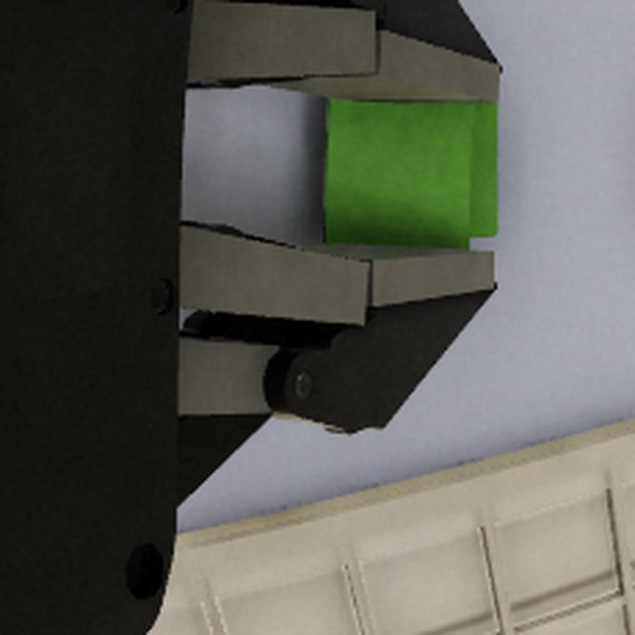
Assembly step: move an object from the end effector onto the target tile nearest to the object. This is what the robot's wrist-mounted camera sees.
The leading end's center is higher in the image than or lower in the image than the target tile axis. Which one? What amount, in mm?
lower, 2.4 mm

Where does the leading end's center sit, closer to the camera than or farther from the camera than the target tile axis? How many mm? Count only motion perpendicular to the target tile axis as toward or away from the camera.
closer, 8.2 mm

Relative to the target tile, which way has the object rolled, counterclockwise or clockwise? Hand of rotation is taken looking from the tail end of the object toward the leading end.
clockwise

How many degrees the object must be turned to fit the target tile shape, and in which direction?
4° counterclockwise

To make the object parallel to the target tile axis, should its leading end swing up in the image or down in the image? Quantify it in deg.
up, 3 degrees

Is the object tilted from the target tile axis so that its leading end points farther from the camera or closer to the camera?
farther

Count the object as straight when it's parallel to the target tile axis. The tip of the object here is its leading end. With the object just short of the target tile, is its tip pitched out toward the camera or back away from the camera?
Back away from the camera
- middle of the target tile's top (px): (433, 169)
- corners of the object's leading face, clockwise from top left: (327, 94), (470, 103), (466, 250), (322, 248)
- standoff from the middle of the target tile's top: 5.5 mm
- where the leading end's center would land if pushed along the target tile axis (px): (388, 172)
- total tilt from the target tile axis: 8 degrees
